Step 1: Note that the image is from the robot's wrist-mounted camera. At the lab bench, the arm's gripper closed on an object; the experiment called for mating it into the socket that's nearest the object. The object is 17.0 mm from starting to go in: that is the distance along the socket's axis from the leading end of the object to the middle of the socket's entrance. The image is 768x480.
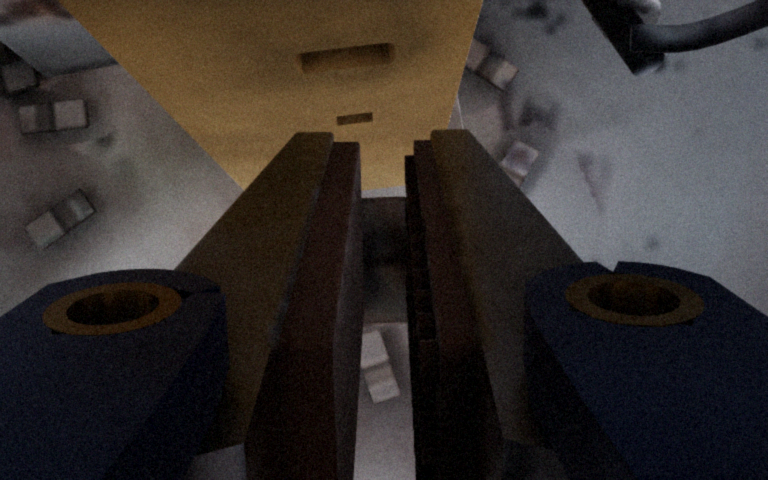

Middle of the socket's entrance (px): x=345, y=58
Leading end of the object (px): x=381, y=198
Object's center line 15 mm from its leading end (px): x=386, y=321
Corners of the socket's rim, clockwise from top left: x=290, y=54, x=396, y=41, x=395, y=62, x=297, y=74
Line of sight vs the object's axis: 80°
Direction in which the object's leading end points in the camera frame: [-0.04, -0.99, 0.13]
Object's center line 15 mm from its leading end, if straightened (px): x=396, y=321
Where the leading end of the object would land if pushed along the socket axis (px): x=364, y=64
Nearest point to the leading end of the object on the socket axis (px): x=362, y=196
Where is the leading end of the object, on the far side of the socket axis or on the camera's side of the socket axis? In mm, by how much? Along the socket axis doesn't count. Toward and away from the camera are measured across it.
Far side, 3 mm
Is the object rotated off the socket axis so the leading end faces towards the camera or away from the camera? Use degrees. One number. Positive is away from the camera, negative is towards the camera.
1
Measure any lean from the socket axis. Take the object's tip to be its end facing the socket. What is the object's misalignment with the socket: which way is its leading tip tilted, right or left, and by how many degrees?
Right, 5 degrees
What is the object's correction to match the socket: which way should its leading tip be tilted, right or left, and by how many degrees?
Left, 5 degrees
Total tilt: 5°
